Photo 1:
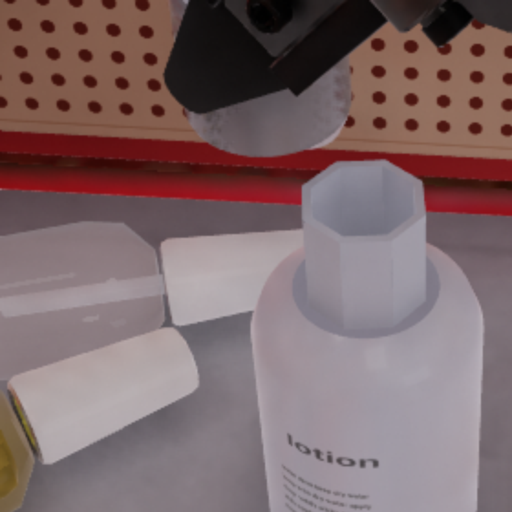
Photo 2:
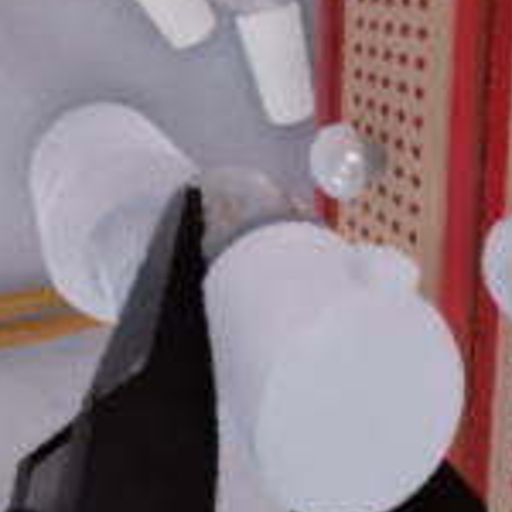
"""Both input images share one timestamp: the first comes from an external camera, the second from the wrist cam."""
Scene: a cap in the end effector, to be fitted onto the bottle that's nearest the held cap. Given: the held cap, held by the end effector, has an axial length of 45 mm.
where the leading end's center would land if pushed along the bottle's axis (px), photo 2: (195, 213)
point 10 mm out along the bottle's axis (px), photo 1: (361, 150)
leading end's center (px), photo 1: (269, 106)
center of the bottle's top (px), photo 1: (363, 200)
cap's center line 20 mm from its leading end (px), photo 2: (268, 298)
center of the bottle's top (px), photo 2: (167, 294)
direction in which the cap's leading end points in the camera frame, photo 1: [0.00, 0.69, 0.73]
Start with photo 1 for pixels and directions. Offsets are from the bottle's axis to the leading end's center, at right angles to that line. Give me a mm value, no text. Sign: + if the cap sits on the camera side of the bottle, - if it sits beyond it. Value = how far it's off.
-7.3
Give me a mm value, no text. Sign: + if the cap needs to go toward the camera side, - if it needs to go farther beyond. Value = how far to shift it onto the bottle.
7.3
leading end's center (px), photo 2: (219, 242)
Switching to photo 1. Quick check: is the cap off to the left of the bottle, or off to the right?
It's off to the left.
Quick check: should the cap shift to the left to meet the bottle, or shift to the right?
It should shift to the right.
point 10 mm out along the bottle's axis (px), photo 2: (182, 322)
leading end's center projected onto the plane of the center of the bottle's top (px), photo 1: (275, 173)
